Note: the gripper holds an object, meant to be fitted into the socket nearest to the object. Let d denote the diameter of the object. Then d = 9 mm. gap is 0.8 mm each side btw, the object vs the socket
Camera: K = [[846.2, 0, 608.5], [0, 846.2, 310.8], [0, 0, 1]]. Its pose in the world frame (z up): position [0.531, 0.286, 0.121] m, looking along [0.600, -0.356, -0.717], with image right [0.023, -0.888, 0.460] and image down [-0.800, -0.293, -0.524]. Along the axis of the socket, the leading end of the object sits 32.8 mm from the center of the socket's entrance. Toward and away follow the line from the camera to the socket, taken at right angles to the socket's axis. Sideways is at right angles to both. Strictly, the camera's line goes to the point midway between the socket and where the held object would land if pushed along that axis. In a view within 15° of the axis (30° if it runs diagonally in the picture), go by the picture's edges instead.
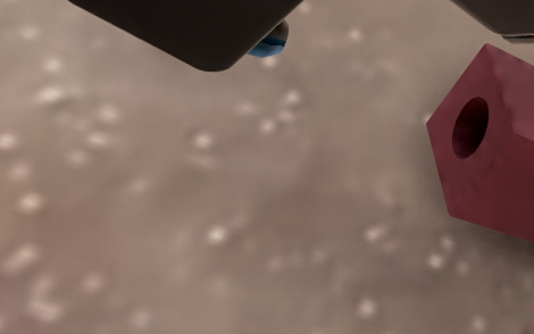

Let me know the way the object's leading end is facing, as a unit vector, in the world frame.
[0.27, -0.94, -0.22]

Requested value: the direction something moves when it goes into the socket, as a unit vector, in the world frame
[0.26, -0.93, -0.24]

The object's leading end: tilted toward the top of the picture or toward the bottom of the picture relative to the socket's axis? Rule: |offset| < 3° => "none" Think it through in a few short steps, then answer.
Leading end at [282, 38]
10 mm back along its center line: [207, 8]
If it were straight, that would be at [208, 7]
The difference has a component of 1.5 px toward the bottom of the picture
At about 7.66 px/mm, that's 1.5 / 7.66 = 0.2 mm
Its rear end leans asin(0.2 / 10) = 1° that way, so its leading end points toward the top of the picture
Final answer: none

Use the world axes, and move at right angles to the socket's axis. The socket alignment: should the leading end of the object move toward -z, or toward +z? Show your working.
Move toward the bottom of the picture ≈ 1.9 mm, along [-0.66, 0.01, -0.76]
Move further from the camera ≈ 0.8 mm, along [0.71, 0.35, -0.61]
z: 1.9 × -0.76 + 0.8 × -0.61 = -1.9 mm
Final answer: -z

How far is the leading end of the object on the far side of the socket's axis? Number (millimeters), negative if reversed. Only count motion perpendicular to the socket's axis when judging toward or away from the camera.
-0.8

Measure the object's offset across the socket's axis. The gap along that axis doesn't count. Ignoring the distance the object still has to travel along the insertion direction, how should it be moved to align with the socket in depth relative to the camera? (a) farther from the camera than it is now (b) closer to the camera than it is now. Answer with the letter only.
a

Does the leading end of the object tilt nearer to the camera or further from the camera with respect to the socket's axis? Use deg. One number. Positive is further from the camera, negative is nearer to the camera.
0

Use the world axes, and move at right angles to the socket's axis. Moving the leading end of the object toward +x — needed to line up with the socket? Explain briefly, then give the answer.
Move toward the bottom of the picture ≈ 1.9 mm, along [-0.66, 0.01, -0.76]
Move further from the camera ≈ 0.8 mm, along [0.71, 0.35, -0.61]
x: 1.9 × -0.66 + 0.8 × 0.71 = -0.7 mm
Final answer: No
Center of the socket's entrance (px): [469, 127]
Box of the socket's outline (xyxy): [452, 97, 488, 158]
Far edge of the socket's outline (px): [455, 121]
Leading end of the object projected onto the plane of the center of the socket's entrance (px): [476, 118]
